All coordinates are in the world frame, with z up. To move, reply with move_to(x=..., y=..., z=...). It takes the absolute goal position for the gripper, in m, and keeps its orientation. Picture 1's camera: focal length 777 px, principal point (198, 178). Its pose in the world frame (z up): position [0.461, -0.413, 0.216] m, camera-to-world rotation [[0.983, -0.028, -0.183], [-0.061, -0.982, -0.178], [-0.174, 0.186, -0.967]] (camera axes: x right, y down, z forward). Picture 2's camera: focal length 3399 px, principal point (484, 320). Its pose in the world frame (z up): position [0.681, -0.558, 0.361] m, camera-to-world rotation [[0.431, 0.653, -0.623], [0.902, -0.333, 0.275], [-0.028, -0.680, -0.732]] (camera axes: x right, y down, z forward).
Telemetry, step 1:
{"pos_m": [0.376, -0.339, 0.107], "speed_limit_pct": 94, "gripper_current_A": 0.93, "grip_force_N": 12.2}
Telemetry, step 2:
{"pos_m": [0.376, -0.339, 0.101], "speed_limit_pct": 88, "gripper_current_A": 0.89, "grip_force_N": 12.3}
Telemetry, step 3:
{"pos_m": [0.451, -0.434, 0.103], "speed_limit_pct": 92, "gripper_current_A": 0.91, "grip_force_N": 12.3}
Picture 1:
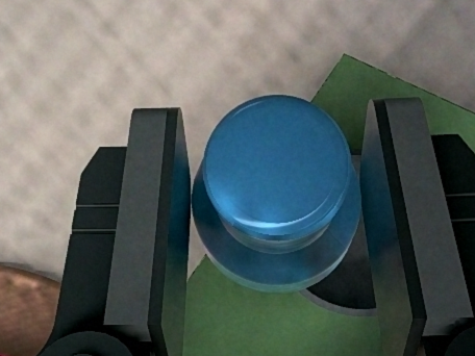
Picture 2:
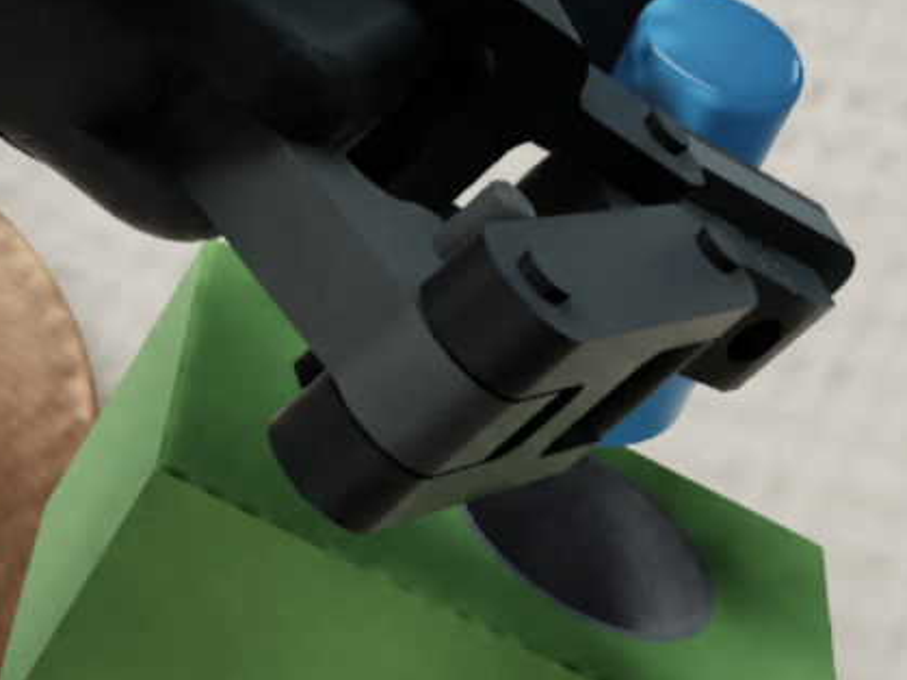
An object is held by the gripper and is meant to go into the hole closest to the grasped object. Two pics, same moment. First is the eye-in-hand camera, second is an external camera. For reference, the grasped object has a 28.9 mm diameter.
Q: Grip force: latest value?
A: 12.3 N
